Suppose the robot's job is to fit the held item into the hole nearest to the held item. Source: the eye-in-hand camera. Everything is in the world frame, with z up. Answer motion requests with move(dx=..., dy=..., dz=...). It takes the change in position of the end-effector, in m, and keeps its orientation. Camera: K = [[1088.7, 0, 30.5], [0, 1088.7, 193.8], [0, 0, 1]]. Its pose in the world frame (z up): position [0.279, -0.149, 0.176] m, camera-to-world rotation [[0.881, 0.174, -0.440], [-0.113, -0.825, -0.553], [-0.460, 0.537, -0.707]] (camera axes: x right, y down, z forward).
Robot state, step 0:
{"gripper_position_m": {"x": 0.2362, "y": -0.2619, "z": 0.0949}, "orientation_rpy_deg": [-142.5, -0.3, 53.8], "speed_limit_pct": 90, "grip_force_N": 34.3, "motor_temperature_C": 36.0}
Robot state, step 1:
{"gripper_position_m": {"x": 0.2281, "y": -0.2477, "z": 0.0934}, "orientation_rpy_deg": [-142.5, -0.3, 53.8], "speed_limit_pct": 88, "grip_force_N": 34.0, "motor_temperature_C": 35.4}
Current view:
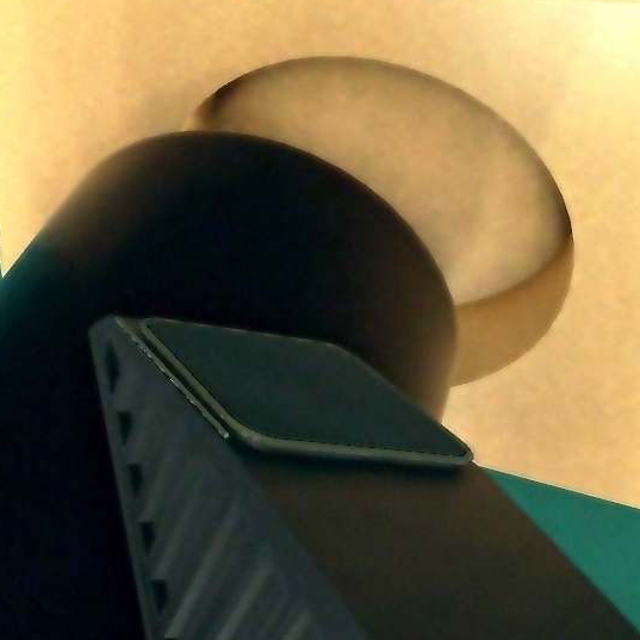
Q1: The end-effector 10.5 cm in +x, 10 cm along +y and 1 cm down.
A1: move(dx=0.1050, dy=0.1000, dz=-0.0100)
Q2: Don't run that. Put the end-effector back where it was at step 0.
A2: move(dx=0.0081, dy=-0.0142, dz=0.0015)
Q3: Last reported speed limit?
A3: 88%
